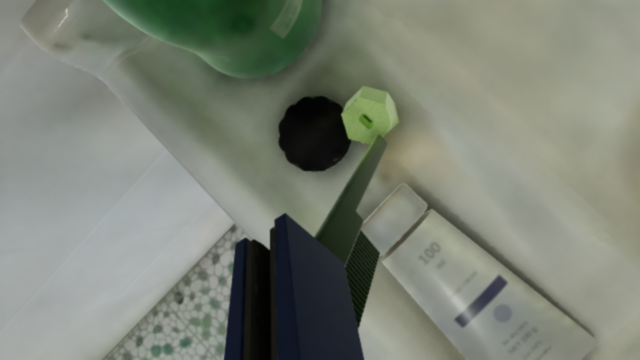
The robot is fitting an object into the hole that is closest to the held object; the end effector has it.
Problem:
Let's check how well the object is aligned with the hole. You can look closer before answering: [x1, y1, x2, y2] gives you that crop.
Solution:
[340, 80, 440, 180]
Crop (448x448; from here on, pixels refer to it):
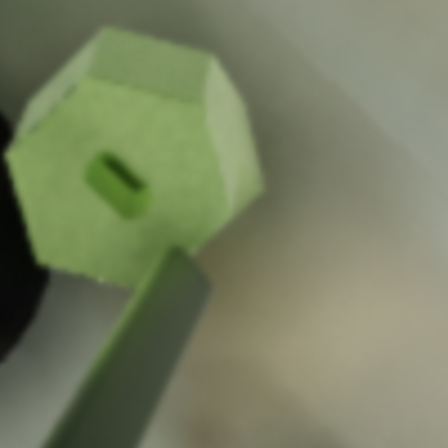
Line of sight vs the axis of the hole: 16°

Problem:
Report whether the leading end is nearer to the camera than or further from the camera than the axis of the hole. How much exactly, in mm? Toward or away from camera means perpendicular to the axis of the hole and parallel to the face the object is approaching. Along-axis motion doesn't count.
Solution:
Further, 10 mm

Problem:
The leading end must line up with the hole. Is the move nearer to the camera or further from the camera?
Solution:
Nearer
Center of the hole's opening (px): [118, 186]
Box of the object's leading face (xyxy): [157, 242, 215, 303]
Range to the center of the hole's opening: 31.9 cm
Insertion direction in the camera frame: [0.16, -0.37, 0.91]
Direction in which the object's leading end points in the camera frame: [0.22, -0.28, 0.93]
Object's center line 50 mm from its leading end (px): [137, 364]

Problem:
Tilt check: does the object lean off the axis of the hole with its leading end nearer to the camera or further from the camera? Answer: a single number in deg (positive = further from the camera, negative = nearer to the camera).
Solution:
5

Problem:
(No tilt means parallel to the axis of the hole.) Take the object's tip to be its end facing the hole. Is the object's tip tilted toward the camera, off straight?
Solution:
No.
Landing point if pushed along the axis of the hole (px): [186, 271]

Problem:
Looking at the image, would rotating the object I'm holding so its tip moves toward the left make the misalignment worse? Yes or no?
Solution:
No
